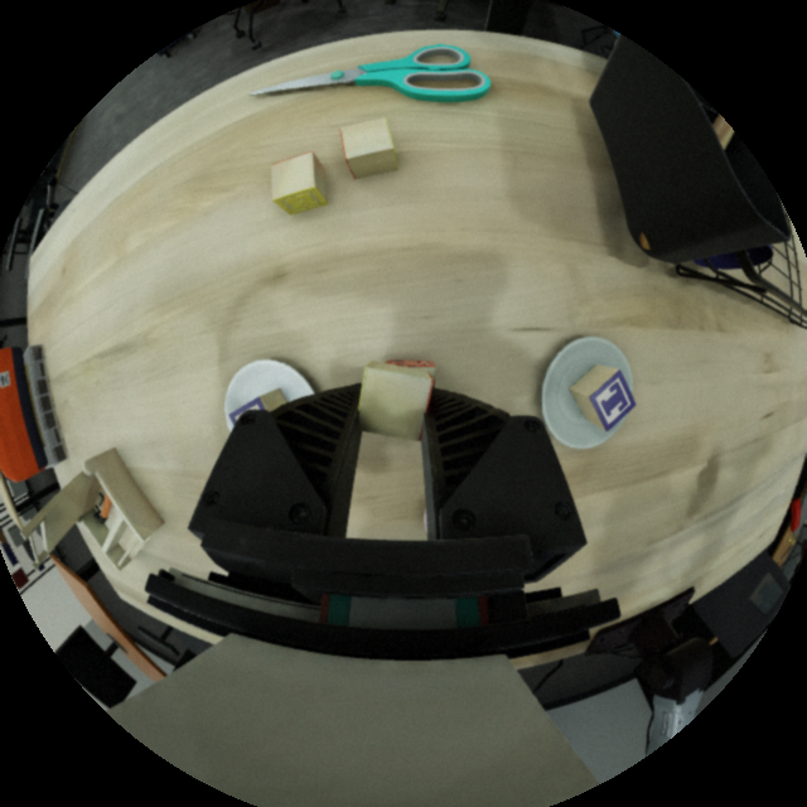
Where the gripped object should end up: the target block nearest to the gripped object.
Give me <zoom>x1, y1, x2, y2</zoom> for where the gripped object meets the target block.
<zoom>320, 310, 470, 460</zoom>
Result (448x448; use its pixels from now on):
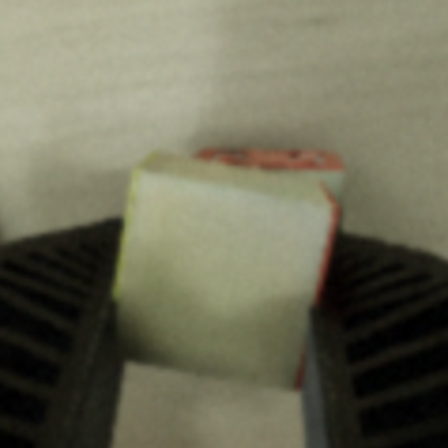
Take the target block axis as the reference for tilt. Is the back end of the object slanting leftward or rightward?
It slants rightward.
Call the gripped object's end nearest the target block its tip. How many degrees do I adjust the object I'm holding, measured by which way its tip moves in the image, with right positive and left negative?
3°
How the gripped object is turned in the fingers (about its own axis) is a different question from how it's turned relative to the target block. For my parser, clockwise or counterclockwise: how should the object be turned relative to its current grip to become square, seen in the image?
counterclockwise
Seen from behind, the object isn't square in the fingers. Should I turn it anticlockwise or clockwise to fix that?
anticlockwise
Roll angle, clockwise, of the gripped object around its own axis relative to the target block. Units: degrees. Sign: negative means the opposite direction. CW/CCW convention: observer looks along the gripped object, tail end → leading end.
10
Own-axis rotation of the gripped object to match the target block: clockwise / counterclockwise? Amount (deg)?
counterclockwise, 10°
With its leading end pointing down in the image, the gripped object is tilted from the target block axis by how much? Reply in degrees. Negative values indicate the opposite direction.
0
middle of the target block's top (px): (263, 244)
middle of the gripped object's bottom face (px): (224, 245)
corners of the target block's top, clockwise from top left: (185, 161), (345, 166), (338, 326), (184, 320)
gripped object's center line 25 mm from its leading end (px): (219, 278)
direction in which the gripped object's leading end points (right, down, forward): [0.00, -0.23, 0.97]
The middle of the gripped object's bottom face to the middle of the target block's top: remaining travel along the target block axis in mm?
Hard to tell when looking along the axis: probably 0 to 11 mm. A side view would help.
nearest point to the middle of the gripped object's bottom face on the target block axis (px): (261, 252)
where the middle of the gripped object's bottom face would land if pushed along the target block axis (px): (228, 238)
